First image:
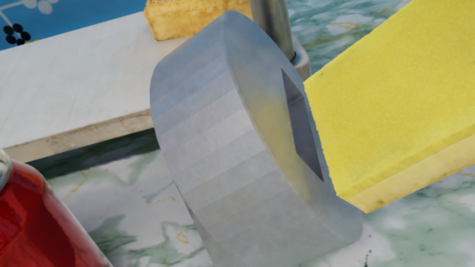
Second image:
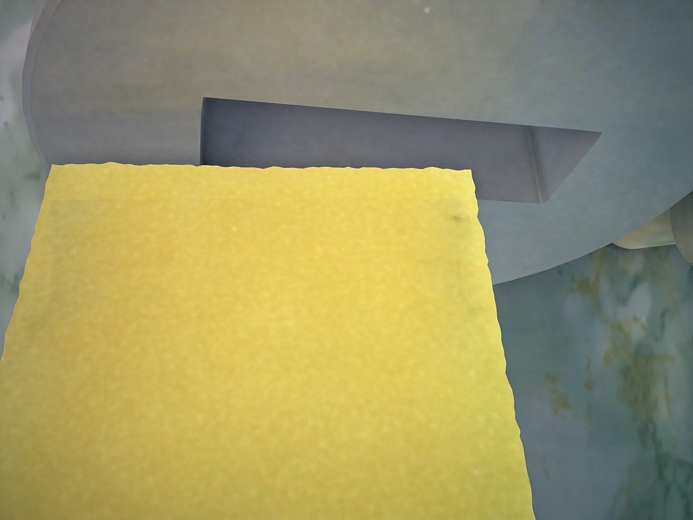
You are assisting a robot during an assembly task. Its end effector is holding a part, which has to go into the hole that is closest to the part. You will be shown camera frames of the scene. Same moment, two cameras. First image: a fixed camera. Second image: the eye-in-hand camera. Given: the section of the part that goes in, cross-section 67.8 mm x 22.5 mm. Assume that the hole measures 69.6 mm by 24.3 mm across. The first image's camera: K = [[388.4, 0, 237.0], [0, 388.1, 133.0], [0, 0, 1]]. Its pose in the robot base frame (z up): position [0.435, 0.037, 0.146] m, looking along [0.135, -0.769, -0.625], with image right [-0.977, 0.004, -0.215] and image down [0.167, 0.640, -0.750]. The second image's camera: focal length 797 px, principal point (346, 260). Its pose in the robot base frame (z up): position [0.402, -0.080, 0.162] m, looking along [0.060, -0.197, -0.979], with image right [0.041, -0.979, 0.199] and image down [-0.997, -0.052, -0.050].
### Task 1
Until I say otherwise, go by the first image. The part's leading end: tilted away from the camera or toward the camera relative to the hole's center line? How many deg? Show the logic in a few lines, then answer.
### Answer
If it were straight, the part would be seen about 79° from end-on
It's seen about 73° from end-on
Its tail end leans 79 - 73 = 6° toward the camera, so its leading end points away from the camera
Answer: 6 degrees away
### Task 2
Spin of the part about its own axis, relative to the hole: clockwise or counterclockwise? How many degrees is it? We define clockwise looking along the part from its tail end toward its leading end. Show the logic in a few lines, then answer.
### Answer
Across its leading end, its midline runs from (314, 93) to (349, 206)
Matched to the hole, that would run from (319, 98) to (343, 201)
So it's rolled about 7° counterclockwise
Answer: 7 degrees counterclockwise
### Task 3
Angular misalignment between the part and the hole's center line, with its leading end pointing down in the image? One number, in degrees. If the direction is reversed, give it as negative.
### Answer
4
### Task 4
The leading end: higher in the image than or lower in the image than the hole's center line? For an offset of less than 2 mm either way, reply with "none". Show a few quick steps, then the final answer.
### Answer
Leading end at (329, 142), hole at (300, 119)
Gap along the axis ≈ 10.5 mm
Pushed straight in, it lands at (309, 153)
Its miss has a component of 34.1 px down in the image
Scale that way ≈ 2.1 px/mm
Offset = 34.1 / 2.1 = 16.2 mm
Answer: lower
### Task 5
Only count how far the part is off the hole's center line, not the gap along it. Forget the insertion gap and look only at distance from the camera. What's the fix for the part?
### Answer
Move it away from the camera.
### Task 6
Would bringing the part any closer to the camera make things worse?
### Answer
Yes
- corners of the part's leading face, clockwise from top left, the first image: (302, 82), (326, 104), (364, 216), (334, 195)
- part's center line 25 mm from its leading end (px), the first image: (379, 112)
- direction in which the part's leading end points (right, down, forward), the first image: [-0.72, 0.51, 0.47]
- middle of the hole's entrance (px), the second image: (395, 156)
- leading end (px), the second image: (267, 205)
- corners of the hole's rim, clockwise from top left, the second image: (202, 95), (603, 131), (546, 204), (197, 179)
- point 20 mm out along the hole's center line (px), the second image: (404, 254)
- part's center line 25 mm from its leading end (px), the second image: (264, 332)
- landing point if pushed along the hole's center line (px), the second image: (267, 154)
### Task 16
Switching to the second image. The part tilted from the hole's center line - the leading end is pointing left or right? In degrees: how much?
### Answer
0 degrees
